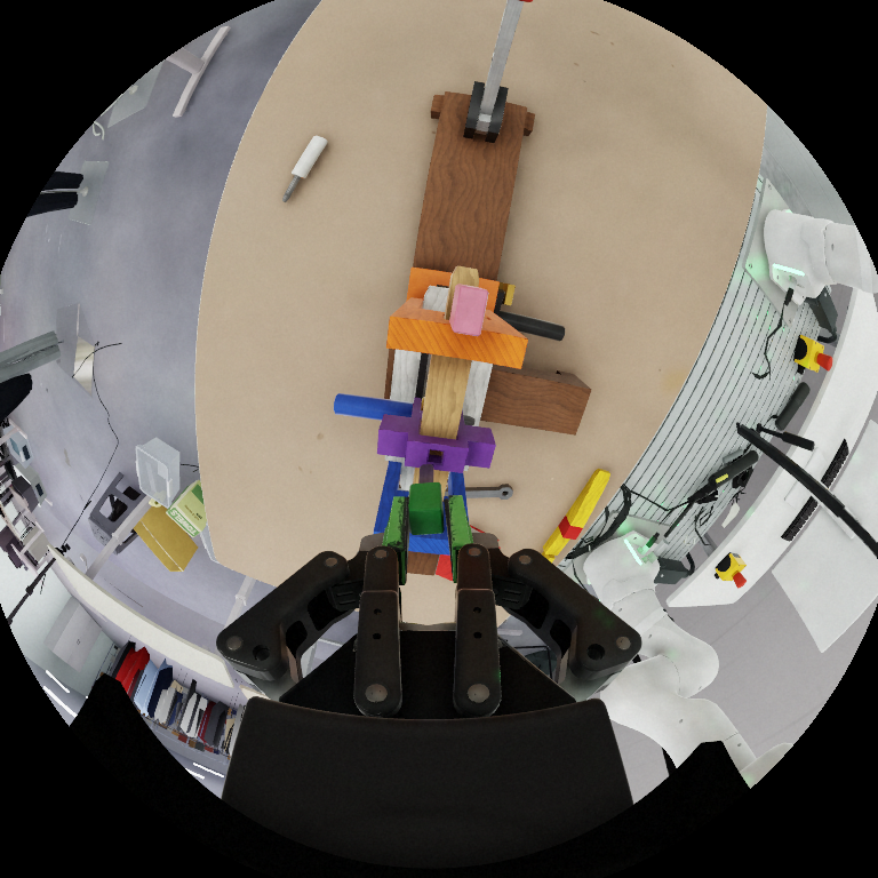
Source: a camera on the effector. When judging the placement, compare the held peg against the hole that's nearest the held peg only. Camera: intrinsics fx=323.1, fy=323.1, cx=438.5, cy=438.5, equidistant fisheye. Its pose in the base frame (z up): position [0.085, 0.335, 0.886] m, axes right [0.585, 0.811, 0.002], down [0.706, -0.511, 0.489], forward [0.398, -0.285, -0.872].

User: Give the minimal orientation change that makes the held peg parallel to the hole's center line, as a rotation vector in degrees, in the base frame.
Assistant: [3, 3, 0]
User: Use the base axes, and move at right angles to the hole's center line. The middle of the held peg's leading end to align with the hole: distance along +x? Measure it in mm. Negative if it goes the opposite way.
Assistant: -2.3
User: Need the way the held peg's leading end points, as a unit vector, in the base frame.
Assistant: [0.06, -0.06, -1.00]
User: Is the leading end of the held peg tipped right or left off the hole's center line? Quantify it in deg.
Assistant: Left, 1°
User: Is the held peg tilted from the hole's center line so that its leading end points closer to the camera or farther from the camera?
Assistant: Farther
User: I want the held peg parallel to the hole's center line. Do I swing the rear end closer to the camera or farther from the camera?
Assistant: Farther
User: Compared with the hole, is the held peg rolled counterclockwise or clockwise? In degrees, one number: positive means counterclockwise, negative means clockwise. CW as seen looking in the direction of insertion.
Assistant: 13
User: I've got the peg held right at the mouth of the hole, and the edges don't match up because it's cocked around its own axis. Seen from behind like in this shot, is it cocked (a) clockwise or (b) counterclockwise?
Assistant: b
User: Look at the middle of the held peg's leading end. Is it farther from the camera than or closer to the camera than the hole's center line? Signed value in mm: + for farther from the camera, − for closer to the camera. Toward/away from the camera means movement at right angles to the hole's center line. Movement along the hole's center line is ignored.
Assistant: 6.7
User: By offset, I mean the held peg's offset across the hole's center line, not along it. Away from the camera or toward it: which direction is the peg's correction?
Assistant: Toward the camera.
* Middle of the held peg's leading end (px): [427, 467]
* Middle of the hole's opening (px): [435, 457]
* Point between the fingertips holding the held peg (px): [427, 511]
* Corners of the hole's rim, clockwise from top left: [429, 449], [445, 451], [442, 465], [427, 463]
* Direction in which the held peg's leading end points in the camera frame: [-0.02, -0.42, 0.91]
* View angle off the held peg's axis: 30°
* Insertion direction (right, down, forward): [0.00, -0.49, 0.87]
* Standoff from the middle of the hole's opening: 1.1 mm
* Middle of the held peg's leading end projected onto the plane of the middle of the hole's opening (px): [427, 466]
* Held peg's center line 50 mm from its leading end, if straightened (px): [424, 527]
